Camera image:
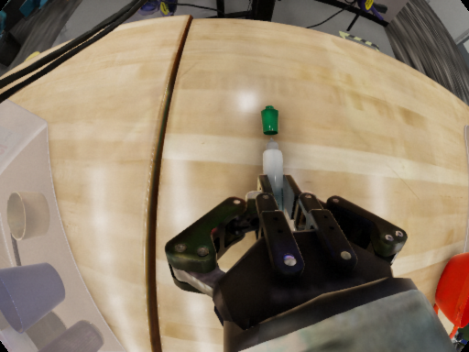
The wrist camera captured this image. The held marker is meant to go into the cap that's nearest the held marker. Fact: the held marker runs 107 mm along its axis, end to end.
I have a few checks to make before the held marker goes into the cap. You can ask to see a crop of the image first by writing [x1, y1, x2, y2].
[250, 110, 350, 210]
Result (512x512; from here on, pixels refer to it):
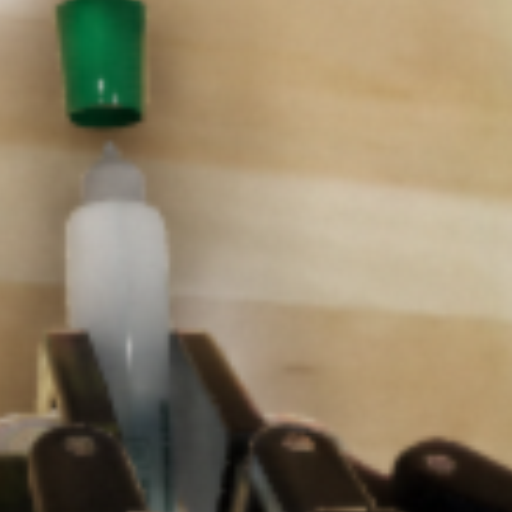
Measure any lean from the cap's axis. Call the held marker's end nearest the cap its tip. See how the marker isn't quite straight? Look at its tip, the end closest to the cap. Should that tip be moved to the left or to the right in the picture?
Right
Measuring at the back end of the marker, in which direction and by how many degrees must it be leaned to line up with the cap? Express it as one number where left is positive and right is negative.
+2°
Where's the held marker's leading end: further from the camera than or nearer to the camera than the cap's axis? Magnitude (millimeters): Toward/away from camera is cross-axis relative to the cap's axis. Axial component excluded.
Hard to tell from this view: probably between 6.0 mm nearer and 7.0 mm further. A closer look or another angle would help.
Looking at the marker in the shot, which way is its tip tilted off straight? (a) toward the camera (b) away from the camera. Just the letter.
b
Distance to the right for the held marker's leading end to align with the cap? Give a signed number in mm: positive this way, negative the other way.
-0.5
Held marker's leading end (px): (109, 142)
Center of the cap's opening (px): (105, 117)
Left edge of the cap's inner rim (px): (68, 118)
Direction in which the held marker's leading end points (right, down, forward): [0.01, -0.96, 0.29]
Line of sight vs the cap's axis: 72 degrees
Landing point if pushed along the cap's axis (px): (108, 113)
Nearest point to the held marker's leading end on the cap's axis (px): (106, 146)
